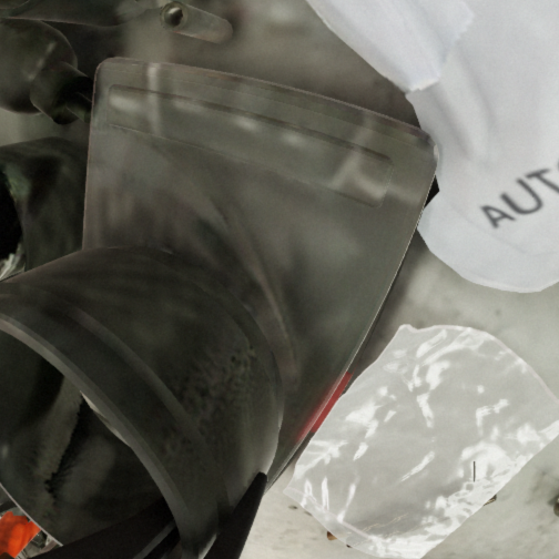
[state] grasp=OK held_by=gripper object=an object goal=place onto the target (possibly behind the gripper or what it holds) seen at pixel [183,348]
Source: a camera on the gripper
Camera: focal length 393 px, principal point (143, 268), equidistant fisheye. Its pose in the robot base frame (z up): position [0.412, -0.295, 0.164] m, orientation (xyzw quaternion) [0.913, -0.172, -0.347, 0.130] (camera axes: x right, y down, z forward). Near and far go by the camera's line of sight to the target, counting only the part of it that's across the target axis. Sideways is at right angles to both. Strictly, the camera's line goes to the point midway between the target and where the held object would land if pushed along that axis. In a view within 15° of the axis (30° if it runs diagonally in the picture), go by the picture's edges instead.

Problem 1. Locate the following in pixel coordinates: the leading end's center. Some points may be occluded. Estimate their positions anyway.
(151, 378)
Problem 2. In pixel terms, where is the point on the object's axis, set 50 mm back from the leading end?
(69, 447)
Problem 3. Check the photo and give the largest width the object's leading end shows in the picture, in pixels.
267 px
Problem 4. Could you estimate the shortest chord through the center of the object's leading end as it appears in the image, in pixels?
186 px
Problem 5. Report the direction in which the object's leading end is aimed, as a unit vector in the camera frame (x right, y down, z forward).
[0.58, -0.31, 0.76]
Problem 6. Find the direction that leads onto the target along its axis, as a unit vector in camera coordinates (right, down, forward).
[0.59, -0.36, 0.73]
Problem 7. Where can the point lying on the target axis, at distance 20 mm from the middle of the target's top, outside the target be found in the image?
(155, 374)
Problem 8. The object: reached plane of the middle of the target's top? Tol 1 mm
no
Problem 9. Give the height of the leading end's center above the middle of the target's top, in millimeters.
10 mm
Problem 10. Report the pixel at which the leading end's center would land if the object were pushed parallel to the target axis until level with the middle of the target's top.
(164, 365)
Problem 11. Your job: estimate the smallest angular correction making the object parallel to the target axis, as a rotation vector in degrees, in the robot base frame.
[3, -2, 0]
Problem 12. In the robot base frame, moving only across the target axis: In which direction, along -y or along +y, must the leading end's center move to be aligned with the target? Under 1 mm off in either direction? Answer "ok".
+y
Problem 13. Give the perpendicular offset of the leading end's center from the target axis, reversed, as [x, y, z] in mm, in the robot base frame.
[14.3, 7.4, 0.0]
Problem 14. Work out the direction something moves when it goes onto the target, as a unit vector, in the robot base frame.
[0.00, 0.00, -1.00]
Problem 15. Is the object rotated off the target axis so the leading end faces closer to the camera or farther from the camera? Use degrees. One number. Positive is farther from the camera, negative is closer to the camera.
3
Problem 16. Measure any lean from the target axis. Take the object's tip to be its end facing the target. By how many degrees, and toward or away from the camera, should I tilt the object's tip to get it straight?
3 degrees, toward the camera.
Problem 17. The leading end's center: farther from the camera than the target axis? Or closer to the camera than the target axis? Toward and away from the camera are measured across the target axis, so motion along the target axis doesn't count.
farther
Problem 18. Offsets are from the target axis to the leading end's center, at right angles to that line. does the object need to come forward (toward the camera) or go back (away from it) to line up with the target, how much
forward, 16 mm
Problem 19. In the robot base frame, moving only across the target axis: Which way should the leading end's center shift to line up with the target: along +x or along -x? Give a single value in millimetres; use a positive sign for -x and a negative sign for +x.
-14
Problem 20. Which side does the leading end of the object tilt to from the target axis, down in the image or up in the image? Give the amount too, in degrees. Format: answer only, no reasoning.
down, 1°
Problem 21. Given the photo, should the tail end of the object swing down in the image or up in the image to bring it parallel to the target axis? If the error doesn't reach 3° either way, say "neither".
neither
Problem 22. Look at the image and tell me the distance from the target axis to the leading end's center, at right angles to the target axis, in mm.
16 mm
